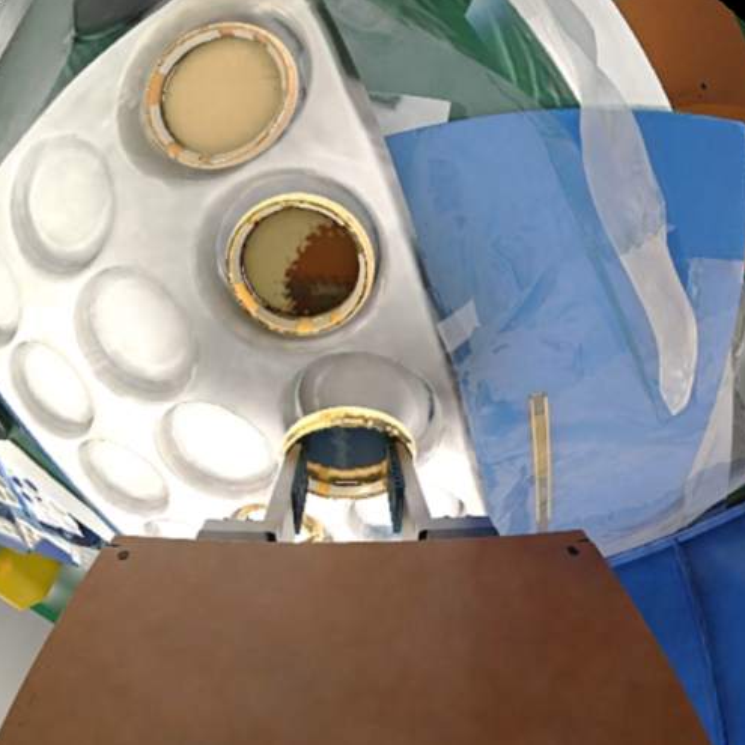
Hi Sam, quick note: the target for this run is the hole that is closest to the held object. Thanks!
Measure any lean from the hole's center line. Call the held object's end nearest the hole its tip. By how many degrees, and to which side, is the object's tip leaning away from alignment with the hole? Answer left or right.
8 degrees, left
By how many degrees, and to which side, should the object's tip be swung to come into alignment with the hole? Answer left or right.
8 degrees, right
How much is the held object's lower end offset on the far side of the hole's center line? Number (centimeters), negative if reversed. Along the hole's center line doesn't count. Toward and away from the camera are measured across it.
0.61
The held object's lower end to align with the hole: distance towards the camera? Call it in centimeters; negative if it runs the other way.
0.61
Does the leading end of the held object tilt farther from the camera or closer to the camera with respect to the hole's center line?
Closer
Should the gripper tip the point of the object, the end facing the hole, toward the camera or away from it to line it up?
Away from it
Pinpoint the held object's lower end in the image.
[347, 449]
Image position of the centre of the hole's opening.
[361, 425]
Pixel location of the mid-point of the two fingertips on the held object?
[347, 464]
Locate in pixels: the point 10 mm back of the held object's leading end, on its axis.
[348, 465]
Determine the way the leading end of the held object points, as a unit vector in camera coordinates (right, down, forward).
[-0.02, -0.80, 0.60]
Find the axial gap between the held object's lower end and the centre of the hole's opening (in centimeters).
1.32 cm
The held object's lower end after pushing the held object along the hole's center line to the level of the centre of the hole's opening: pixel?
[351, 432]
